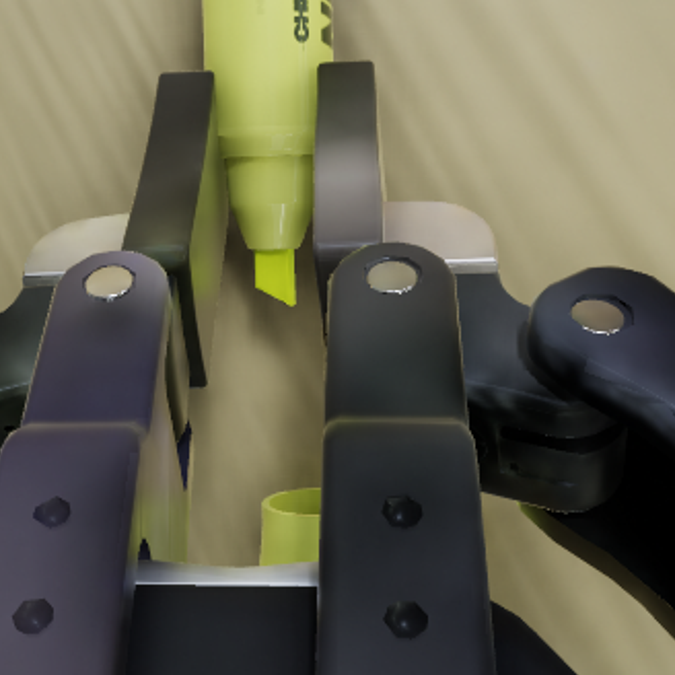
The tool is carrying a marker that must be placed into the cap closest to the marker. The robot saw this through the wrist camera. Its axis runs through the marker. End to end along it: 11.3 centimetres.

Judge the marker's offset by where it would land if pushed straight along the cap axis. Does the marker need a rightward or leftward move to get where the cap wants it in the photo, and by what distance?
Rightward, 3 mm
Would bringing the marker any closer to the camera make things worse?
Yes
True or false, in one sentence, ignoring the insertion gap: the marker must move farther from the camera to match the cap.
True, it must move farther from the camera.
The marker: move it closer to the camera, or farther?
Farther
